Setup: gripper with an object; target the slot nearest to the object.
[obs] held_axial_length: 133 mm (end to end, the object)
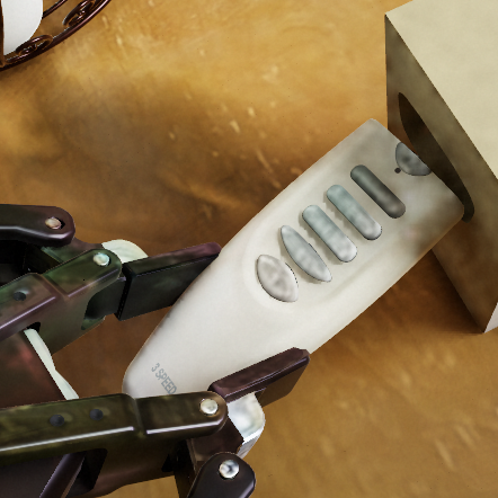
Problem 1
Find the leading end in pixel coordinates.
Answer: (420, 166)
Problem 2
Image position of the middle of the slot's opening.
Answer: (434, 159)
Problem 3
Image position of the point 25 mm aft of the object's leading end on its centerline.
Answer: (367, 214)
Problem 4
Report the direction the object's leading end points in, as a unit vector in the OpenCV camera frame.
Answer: [0.74, -0.67, 0.02]
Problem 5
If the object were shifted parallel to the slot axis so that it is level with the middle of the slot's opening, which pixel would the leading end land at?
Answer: (434, 159)
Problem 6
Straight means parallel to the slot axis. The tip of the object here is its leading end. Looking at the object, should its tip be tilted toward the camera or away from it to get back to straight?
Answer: away
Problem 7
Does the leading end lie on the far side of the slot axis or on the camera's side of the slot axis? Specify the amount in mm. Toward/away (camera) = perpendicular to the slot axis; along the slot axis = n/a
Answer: 0.5 mm to the camera's side
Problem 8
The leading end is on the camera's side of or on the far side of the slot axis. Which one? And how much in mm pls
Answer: 0.5 mm to the camera's side
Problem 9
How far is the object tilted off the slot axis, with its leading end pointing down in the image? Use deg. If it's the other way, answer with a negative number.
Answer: -16
